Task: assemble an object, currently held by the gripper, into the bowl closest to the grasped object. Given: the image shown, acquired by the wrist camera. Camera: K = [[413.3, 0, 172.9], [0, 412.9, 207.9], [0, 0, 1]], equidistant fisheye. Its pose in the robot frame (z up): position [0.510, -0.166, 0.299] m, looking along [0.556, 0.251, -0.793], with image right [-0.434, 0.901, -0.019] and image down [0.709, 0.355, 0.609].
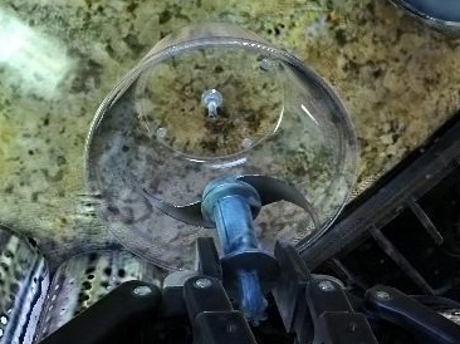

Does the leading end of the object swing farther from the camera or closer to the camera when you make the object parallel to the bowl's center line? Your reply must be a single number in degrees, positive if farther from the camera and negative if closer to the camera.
0
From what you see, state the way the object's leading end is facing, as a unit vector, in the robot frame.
[0.01, 0.00, -1.00]
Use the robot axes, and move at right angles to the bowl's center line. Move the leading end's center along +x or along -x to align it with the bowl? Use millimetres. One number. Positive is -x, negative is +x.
6.3
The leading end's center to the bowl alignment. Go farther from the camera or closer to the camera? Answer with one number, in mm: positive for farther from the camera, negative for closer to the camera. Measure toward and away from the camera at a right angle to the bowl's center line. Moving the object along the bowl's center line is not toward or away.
-9.4
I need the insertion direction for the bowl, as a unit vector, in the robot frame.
[0.00, 0.00, -1.00]
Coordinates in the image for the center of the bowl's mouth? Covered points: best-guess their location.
[222, 178]
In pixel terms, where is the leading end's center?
[229, 195]
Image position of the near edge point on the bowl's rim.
[200, 48]
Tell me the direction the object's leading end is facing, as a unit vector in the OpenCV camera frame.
[0.01, -0.60, 0.80]
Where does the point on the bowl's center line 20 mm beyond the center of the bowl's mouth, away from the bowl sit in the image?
[226, 203]
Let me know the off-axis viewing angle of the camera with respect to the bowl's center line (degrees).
34°
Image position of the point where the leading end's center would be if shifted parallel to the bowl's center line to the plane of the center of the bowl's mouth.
[228, 193]
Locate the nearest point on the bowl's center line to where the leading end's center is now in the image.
[223, 180]
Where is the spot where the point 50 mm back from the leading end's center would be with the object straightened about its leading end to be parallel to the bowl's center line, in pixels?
[239, 268]
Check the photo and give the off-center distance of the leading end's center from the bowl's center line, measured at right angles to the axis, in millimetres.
9.6 mm
